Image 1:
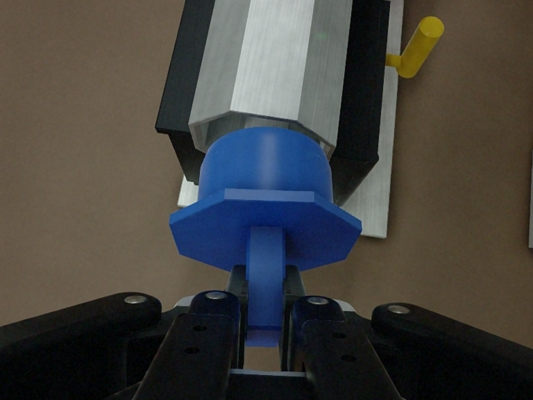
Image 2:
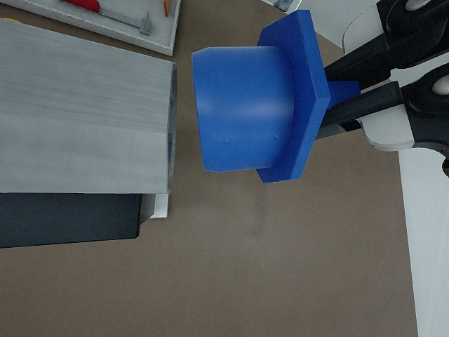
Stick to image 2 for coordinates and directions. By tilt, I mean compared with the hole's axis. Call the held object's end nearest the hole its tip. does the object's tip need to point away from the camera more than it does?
no
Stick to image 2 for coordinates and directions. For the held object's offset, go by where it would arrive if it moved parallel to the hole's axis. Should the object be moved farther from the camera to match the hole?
Yes
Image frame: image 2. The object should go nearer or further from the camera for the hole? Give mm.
Further, 9.8 mm.
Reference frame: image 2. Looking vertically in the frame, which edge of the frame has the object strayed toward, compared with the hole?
The top edge
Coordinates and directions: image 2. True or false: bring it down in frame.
True
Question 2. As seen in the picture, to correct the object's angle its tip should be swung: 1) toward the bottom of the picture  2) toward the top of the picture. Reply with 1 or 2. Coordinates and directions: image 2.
2
